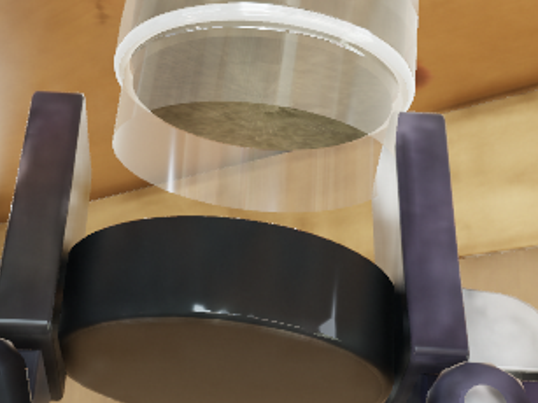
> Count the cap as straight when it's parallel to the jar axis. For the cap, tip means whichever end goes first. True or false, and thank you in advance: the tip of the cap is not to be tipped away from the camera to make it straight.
True
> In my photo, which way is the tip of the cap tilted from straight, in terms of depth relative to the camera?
Away from the camera
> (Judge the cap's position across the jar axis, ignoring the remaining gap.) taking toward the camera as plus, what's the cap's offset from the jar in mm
-2.0 mm
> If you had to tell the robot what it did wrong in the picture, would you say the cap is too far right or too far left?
I'd say it's too far left.
